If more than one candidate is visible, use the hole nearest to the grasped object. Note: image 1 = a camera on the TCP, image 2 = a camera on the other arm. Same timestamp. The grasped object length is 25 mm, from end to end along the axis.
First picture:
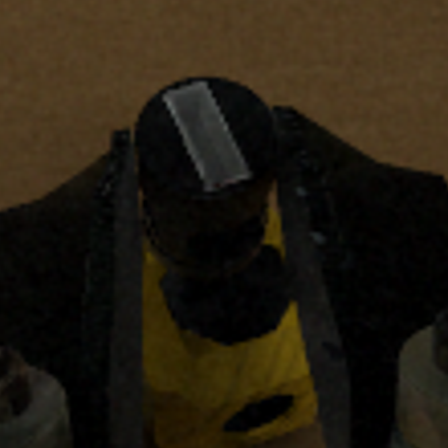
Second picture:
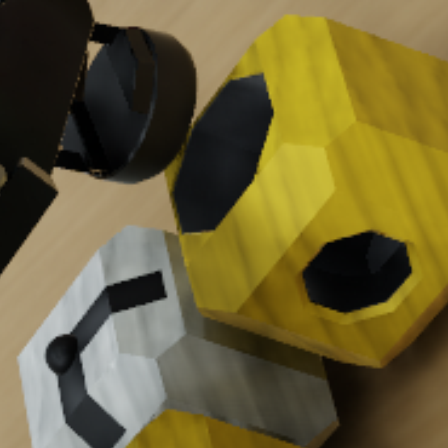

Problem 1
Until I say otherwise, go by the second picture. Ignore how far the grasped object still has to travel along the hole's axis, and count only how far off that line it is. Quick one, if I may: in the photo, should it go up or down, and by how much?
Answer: Down, 2.1 mm

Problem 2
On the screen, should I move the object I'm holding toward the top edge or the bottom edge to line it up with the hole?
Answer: bottom

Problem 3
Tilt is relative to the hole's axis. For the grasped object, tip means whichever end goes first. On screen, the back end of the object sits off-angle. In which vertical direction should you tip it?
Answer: Up

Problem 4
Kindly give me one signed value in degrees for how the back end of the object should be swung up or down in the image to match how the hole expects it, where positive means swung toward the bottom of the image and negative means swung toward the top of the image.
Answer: -7°

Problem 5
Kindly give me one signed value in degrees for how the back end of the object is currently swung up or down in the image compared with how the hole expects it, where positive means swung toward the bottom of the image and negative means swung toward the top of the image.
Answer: +7°

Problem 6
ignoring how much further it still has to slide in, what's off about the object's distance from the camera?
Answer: it's too far

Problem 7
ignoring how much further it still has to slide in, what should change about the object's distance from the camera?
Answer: make it closer

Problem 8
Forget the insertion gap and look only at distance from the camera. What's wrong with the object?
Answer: Too far from the camera.

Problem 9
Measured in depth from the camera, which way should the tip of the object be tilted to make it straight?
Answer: Toward the camera

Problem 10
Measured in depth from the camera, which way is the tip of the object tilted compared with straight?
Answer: Away from the camera
